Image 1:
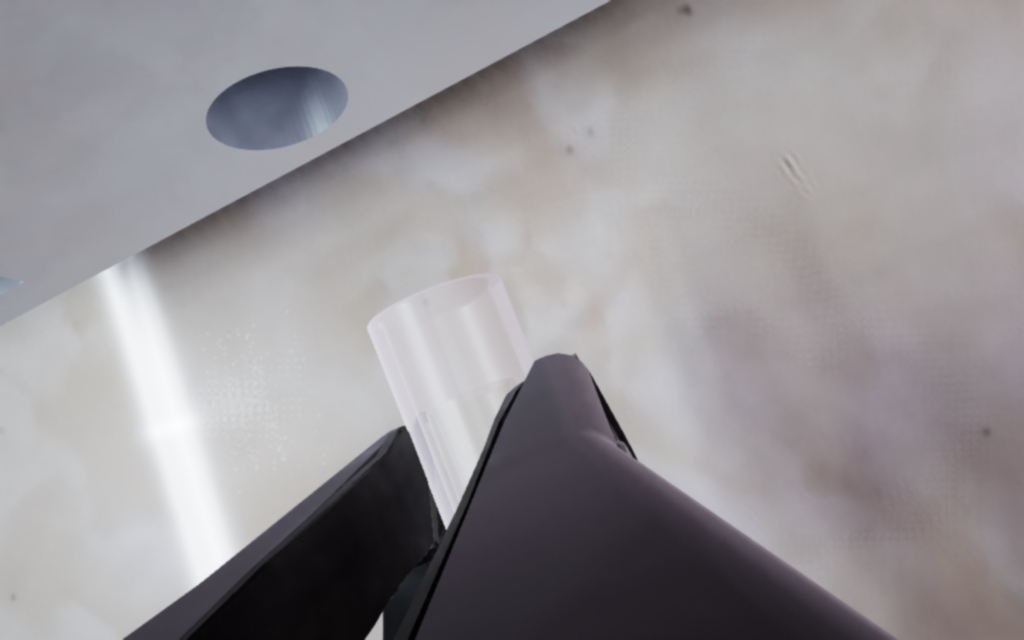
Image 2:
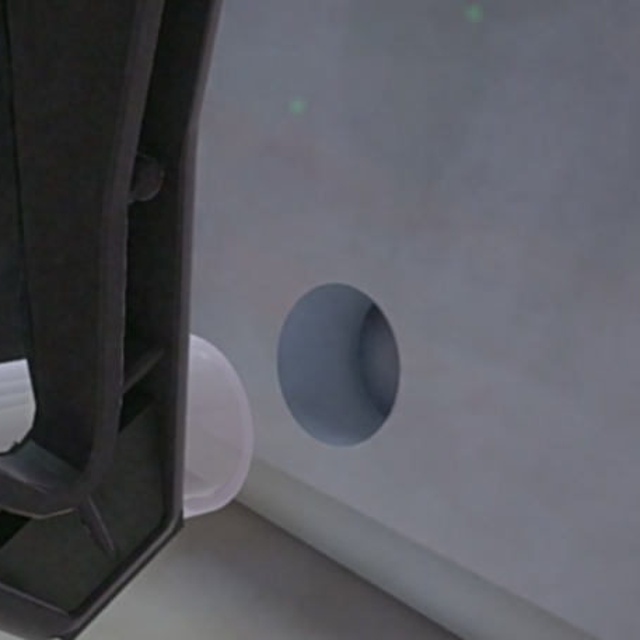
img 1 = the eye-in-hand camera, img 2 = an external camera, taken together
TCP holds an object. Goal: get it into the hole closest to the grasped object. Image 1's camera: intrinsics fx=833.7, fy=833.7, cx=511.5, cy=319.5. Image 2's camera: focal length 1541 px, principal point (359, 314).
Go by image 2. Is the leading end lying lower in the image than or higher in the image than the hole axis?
lower

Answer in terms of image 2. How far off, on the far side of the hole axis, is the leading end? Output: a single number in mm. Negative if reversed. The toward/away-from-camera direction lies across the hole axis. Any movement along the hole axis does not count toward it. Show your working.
Image 2: leading end at (190, 422), hole at (336, 365)
Image 1: leading end at (434, 302), hole at (279, 111)
Let g be the gap along the axis, d the offset away from image 2's camera, and s the offset downward in image 2
s ≈ 3.7 mm
In image 2 it looks 12.6 mm out along the axis: 0.66 g + 0.75 d - 0.01 s = 12.6
In image 1 it looks 9.0 mm across the axis (right is positive): -0.66 d + 0.75 s = 9.0
Solving: g = 29.9 mm, d = -9.4 mm
Answer: -9.4

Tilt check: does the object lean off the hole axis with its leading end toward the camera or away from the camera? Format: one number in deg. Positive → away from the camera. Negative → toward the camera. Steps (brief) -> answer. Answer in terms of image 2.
If it were straight, the object would be seen about 47° from end-on
It's seen about 49° from end-on
Its tail end leans 49 - 47 = 2° away from the camera, so its leading end points toward the camera
Answer: -2
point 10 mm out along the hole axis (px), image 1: (303, 184)
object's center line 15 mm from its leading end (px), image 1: (486, 434)
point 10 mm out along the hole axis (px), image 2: (268, 372)
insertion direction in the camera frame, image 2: [0.65, -0.04, 0.76]
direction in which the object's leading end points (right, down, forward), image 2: [0.66, -0.11, 0.74]
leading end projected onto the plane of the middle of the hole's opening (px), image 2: (411, 393)
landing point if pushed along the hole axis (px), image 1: (348, 68)

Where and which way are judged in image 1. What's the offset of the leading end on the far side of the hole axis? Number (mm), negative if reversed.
-4.2

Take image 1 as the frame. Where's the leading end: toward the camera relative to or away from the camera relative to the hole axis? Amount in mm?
toward, 4.2 mm

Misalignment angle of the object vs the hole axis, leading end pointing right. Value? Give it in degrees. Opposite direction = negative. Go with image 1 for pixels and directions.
-1

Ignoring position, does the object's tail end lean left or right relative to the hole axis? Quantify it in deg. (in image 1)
right, 1°
